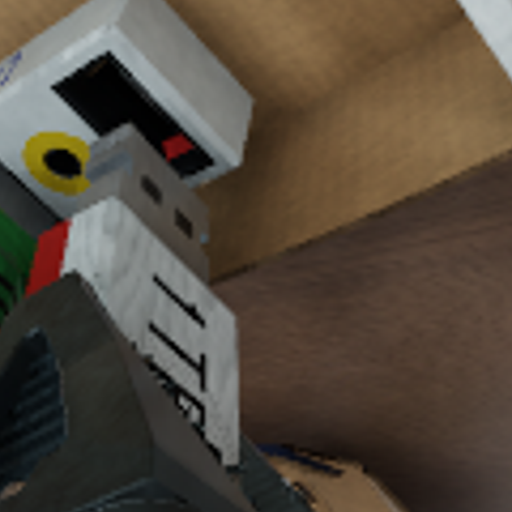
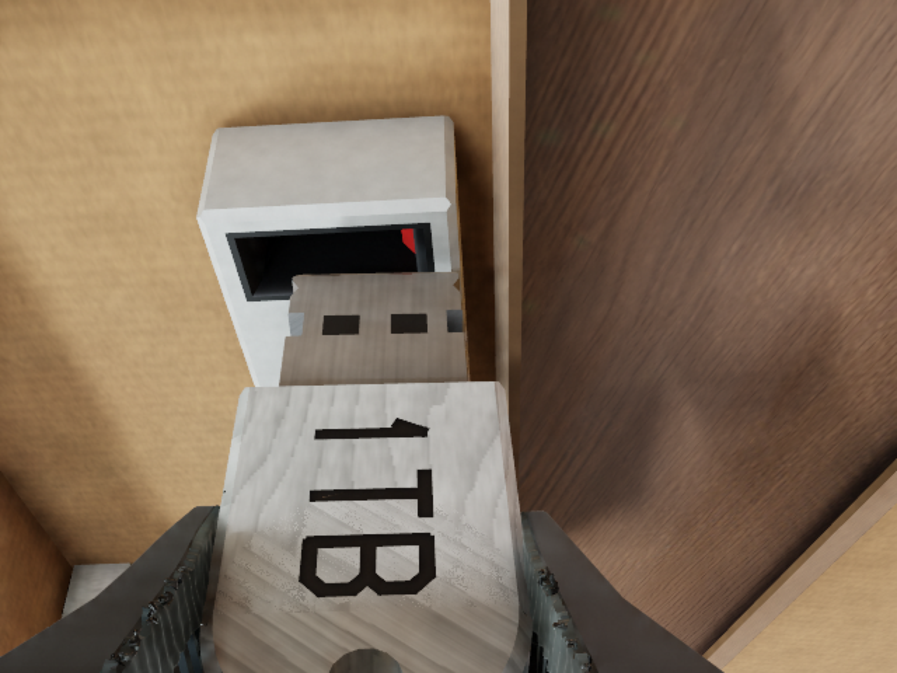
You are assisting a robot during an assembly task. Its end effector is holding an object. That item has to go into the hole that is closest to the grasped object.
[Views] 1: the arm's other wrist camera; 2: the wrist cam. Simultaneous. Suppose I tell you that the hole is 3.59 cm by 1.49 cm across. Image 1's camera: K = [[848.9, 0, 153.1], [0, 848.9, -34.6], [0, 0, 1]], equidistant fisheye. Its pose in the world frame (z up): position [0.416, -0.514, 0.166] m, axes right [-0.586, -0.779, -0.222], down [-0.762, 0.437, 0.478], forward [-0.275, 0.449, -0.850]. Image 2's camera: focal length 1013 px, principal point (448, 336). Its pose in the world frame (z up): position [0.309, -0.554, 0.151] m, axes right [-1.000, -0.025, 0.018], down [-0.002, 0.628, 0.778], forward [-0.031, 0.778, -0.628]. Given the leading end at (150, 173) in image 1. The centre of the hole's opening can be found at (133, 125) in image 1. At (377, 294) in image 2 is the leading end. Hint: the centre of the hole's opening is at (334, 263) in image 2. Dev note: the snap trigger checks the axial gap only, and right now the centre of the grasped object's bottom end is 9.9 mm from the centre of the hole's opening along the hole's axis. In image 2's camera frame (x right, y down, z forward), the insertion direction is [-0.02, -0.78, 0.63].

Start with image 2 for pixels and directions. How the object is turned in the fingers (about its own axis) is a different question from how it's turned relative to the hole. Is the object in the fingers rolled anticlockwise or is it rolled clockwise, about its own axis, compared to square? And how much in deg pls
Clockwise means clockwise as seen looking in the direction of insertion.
0 deg
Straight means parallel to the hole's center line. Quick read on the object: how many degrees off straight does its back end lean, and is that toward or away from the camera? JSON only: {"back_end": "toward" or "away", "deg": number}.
{"back_end": "toward", "deg": 11}
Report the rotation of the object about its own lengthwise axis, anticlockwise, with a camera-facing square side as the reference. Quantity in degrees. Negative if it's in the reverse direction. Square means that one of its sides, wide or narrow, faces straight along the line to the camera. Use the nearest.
3
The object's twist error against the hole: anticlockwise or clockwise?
The twist error is clockwise.
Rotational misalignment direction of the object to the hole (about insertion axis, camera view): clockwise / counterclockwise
clockwise
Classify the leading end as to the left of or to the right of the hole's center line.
Right
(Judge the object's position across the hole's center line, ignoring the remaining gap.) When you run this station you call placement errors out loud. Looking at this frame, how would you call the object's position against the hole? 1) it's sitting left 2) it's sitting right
2
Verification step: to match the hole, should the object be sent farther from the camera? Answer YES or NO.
YES
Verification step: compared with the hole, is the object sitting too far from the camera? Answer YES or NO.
NO
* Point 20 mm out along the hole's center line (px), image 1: (113, 176)
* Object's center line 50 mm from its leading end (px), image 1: (137, 315)
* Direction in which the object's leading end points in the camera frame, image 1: [0.05, -0.40, 0.92]
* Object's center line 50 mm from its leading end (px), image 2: (374, 471)
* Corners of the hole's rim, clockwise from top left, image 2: (236, 239), (421, 229), (427, 287), (253, 295)
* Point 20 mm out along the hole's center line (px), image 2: (329, 335)
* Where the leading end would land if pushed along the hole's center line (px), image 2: (378, 259)
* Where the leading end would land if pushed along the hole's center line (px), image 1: (158, 148)
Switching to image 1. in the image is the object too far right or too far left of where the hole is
too far right
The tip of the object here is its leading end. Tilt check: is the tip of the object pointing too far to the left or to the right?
left
